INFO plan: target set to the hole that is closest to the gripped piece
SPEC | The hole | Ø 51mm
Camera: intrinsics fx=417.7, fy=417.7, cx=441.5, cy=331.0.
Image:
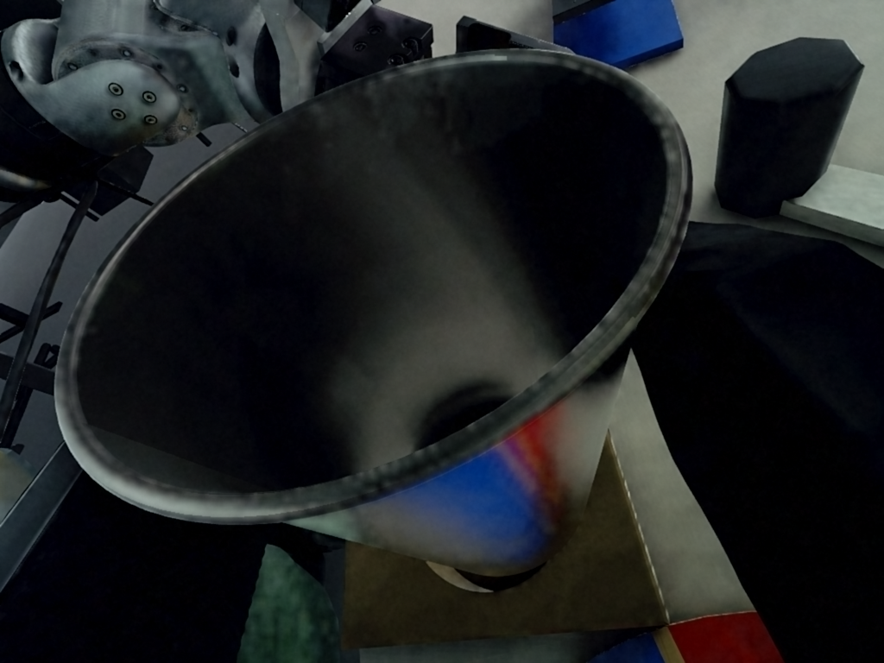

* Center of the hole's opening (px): (481, 490)
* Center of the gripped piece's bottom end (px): (493, 474)
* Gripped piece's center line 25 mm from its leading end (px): (471, 432)
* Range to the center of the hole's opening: 13.3 cm
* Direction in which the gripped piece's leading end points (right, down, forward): [0.28, 0.60, 0.75]
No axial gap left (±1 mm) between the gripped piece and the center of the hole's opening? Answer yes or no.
No
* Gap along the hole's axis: 20.8 mm
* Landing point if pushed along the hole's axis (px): (517, 490)
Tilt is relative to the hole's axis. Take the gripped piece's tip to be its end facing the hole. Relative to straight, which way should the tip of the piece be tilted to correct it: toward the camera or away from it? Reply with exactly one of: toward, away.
toward
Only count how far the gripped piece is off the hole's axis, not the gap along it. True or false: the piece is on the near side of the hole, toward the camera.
True
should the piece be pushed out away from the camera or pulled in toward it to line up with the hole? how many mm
pushed out away from the camera, 9.7 mm
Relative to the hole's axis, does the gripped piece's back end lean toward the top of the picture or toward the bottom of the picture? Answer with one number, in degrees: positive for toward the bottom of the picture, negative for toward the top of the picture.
-10
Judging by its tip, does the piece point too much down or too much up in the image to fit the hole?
down
